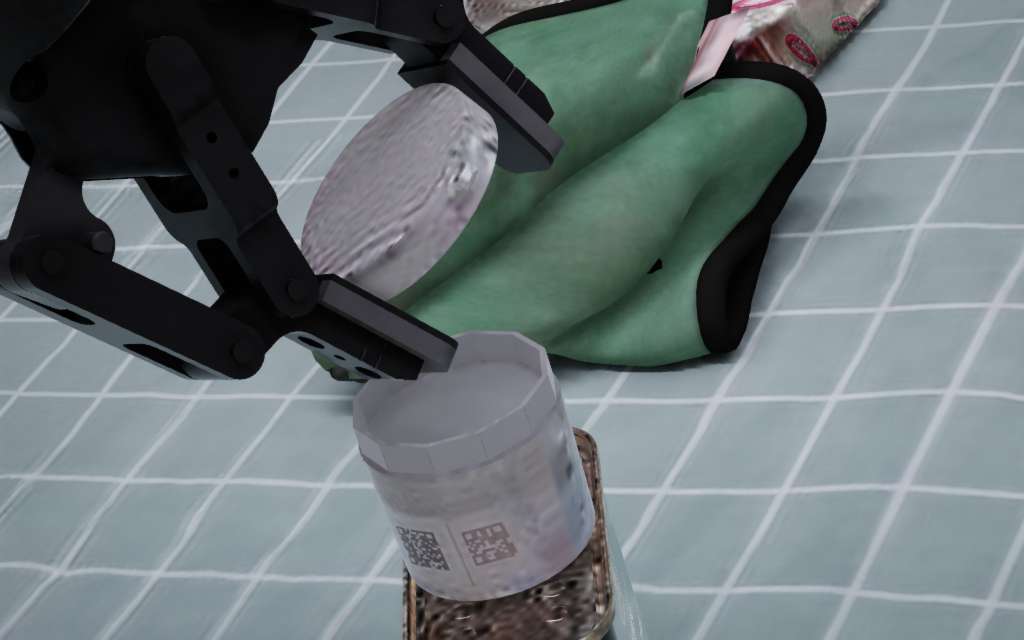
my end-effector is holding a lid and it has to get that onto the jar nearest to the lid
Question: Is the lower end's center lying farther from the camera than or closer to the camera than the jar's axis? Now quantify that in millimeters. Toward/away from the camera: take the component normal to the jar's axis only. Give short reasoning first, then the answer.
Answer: Lower end at (414, 206), jar at (449, 387)
Gap along the axis ≈ 45.4 mm
Pushed straight on, it lands at (469, 370)
Its miss has a component of 9.6 px farther from the camera
Scale that way ≈ 2.11 px/mm
Offset = 9.6 / 2.11 = 4.5 mm
=> farther, 4.5 mm
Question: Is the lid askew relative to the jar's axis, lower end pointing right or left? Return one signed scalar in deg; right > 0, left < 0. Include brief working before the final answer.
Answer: Lower end at (414, 206)
10 mm back along its center line: (382, 182)
If it were straight, that would be at (401, 169)
The difference has a component of 22.4 px left
At about 4.41 px/mm, that's 22.4 / 4.41 = 5.1 mm
Its tail end leans asin(5.1 / 10) = 31° that way, so its lower end points right
=> 31
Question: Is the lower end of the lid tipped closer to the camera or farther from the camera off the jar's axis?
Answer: farther
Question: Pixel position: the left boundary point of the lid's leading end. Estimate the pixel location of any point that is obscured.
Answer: (334, 288)
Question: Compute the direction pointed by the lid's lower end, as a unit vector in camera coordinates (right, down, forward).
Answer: [0.70, 0.52, 0.48]
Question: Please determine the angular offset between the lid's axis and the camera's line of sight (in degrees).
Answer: 64°
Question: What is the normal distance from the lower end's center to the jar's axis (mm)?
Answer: 7.4 mm
